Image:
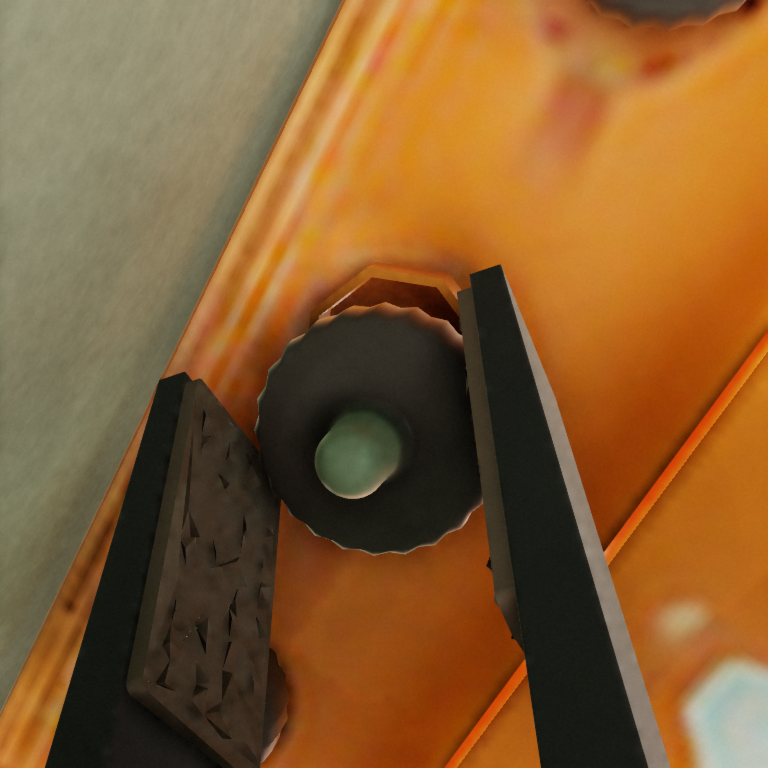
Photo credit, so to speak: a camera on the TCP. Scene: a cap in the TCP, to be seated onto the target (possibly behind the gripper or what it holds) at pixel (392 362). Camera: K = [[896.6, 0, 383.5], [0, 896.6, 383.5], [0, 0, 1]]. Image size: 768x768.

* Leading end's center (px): (386, 422)
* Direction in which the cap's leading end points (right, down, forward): [0.21, -0.19, 0.96]
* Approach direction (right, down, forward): [0.23, -0.24, 0.94]
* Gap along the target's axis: 10 mm
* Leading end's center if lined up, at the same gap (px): (378, 376)
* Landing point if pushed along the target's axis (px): (400, 405)
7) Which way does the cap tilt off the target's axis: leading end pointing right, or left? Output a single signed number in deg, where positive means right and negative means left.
-1
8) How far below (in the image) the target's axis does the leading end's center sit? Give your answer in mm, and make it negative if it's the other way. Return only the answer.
+7
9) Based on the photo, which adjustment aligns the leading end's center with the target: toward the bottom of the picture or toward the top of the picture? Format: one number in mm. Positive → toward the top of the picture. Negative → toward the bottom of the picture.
+7
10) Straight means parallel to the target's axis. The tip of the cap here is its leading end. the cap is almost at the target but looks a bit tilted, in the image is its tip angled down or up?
its tip is angled down.
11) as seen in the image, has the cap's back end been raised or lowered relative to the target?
it's been raised.
